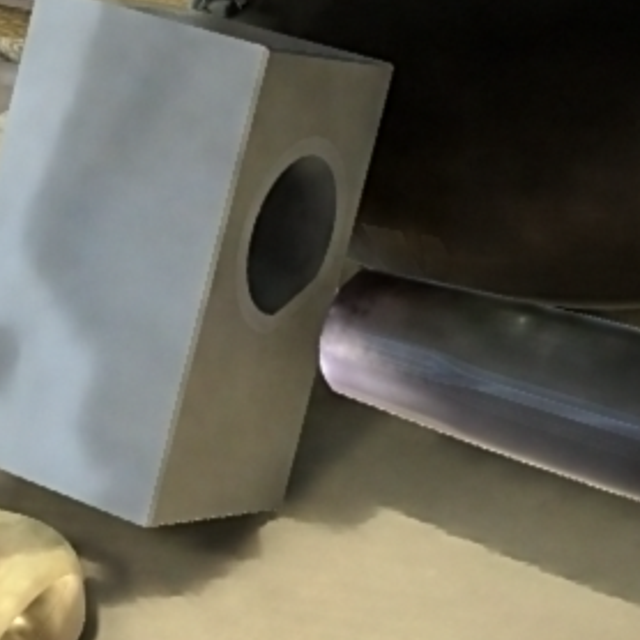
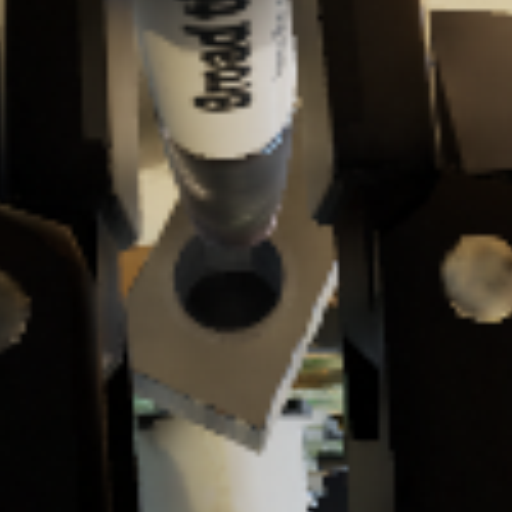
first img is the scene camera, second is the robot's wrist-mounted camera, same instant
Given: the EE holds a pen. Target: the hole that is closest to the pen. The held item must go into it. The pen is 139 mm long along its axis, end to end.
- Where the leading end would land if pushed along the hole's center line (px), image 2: (234, 225)
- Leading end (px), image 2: (233, 210)
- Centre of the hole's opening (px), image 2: (228, 276)
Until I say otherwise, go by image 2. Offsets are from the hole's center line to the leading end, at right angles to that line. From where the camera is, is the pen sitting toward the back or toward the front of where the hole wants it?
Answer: back
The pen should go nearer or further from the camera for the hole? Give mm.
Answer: Nearer, 9.5 mm.
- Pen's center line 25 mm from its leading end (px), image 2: (229, 162)
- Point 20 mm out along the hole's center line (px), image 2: (226, 243)
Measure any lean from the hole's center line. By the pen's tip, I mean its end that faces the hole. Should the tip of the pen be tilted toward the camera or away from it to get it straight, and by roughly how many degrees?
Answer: Toward the camera, 2.1°
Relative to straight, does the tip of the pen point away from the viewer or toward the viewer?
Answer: away
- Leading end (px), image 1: (349, 328)
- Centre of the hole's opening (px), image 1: (292, 235)
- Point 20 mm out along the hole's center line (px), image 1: (436, 281)
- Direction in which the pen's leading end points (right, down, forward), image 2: [0.01, 0.39, 0.92]
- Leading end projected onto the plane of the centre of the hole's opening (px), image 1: (286, 307)
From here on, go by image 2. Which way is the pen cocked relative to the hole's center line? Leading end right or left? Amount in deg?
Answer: 0.5° right
